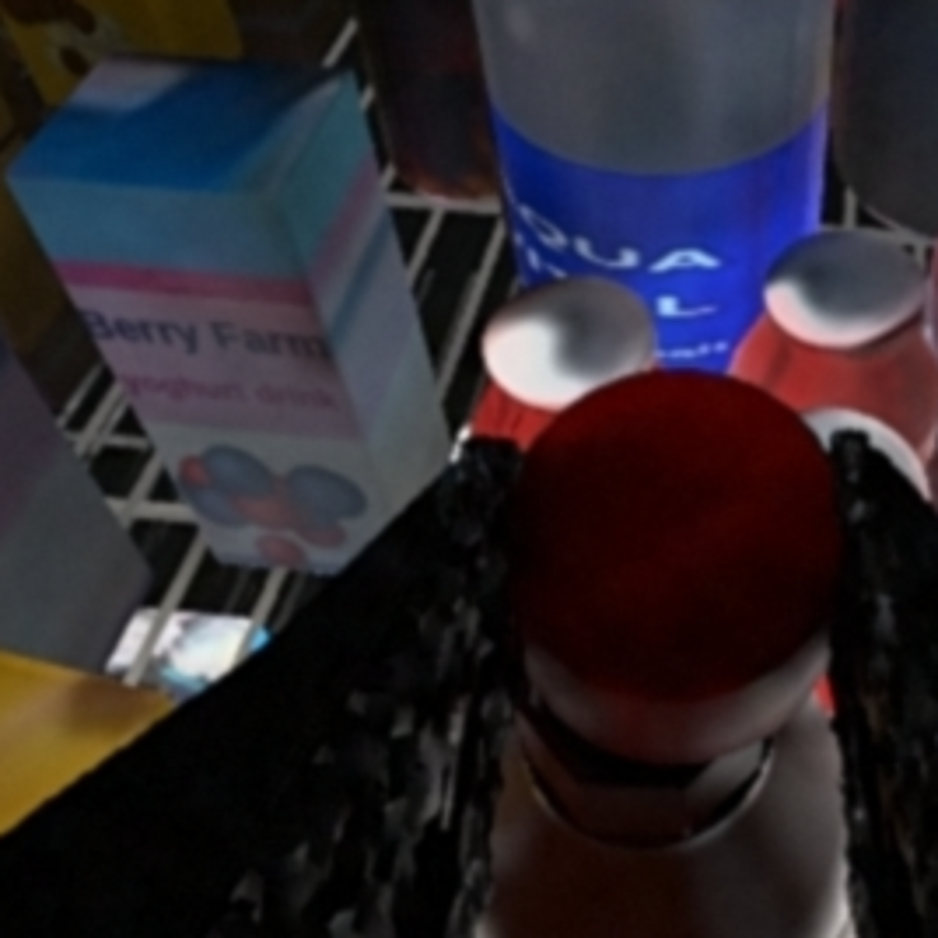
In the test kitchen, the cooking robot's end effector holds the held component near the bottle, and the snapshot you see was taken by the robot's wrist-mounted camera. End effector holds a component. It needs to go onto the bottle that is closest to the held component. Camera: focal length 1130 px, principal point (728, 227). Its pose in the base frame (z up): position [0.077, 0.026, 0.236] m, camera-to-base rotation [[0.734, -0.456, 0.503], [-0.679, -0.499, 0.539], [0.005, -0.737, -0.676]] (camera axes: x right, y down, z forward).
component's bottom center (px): (678, 584)
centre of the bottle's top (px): (642, 658)
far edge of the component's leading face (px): (665, 433)
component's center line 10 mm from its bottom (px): (676, 543)
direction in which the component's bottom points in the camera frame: [-0.02, 0.60, 0.80]
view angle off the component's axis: 20°
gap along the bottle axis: 8.2 mm
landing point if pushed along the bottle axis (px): (680, 627)
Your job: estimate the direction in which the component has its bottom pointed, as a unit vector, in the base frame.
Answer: [0.11, 0.14, -0.98]
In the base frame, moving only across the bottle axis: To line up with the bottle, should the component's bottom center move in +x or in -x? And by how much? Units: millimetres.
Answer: 4.8 mm -x
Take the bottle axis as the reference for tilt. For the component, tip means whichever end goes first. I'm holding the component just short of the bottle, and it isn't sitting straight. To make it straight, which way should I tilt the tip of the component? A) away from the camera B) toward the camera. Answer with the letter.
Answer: B
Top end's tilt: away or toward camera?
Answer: toward
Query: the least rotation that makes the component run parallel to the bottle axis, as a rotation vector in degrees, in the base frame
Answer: [-8, 6, 0]
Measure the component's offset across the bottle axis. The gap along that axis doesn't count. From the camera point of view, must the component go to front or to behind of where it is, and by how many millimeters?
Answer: To front, 2.8 mm
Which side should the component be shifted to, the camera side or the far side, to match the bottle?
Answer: The camera side, 2.8 mm.
